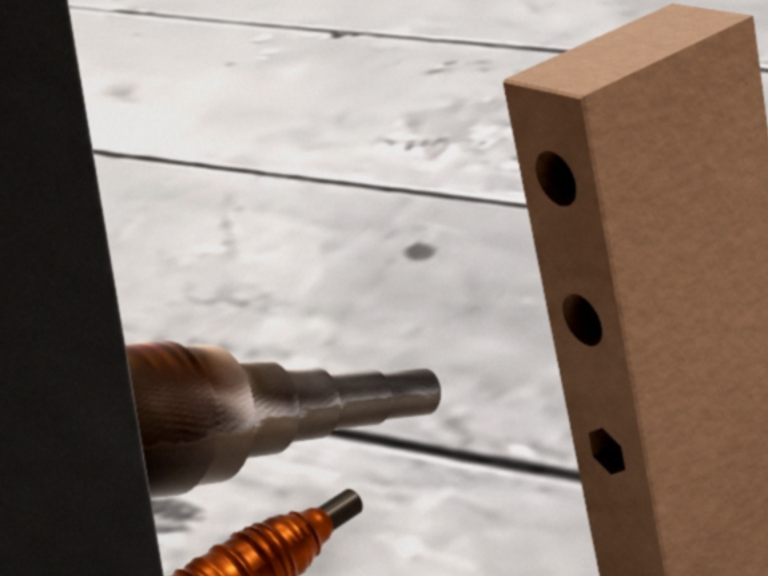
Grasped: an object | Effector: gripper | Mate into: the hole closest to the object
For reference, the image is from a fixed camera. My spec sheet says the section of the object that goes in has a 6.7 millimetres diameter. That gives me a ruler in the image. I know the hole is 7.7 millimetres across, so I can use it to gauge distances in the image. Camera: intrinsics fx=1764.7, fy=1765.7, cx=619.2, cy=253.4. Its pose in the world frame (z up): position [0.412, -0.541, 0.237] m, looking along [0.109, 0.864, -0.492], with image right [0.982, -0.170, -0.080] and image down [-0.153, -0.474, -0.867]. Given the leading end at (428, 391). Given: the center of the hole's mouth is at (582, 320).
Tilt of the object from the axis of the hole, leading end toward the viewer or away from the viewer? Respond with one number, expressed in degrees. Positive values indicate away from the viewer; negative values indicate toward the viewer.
18

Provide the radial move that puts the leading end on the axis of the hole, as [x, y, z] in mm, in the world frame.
[-0.1, 0.2, -2.6]

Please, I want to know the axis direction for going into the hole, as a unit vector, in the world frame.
[0.82, 0.57, 0.00]

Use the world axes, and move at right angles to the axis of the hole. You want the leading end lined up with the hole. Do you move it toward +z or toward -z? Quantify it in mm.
2.6 mm -z

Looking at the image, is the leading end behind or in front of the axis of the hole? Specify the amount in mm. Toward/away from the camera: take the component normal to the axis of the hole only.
1.8 mm in front
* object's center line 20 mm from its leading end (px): (301, 404)
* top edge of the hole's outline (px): (567, 295)
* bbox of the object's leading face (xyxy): [412, 368, 445, 414]
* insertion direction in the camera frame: [0.71, -0.40, 0.58]
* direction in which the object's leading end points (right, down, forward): [0.65, -0.02, 0.76]
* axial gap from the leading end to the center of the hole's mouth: 26.1 mm
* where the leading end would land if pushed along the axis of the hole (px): (581, 304)
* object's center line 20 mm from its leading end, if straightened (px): (296, 466)
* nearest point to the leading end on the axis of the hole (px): (430, 407)
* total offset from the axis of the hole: 2.6 mm
